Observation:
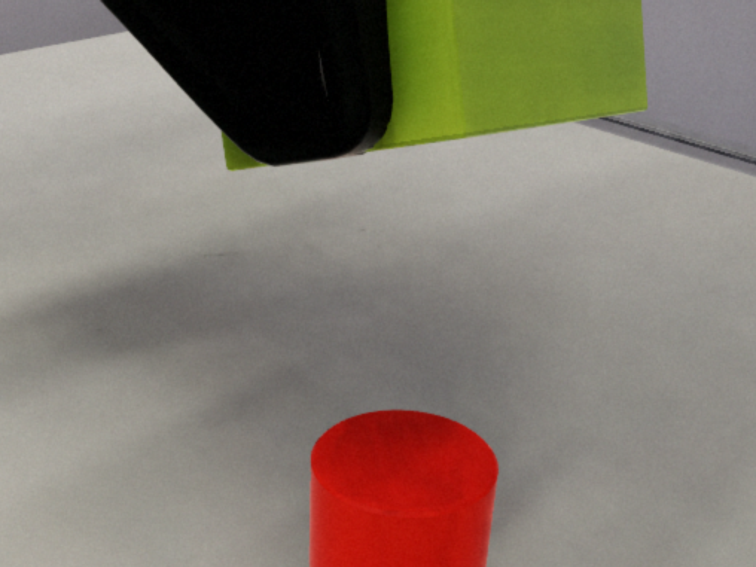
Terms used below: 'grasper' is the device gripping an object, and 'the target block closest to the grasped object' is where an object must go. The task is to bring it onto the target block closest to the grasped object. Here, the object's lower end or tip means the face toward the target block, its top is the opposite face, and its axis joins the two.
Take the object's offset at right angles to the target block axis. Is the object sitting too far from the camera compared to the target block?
No
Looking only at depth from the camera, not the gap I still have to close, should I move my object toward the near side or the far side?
Toward the far side.
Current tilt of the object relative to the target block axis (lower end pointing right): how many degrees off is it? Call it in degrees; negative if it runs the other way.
11
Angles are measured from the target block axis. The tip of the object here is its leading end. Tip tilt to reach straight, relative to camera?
18° away from the camera.
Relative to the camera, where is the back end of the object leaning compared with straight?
Away from the camera
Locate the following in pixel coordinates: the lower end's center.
[458, 137]
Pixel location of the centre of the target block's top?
[403, 457]
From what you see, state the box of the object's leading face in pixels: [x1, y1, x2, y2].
[225, 110, 649, 172]
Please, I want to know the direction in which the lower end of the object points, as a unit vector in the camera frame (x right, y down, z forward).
[0.14, 0.96, 0.24]
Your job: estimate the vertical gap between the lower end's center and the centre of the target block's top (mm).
43.3 mm
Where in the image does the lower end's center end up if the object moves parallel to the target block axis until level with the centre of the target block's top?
[430, 466]
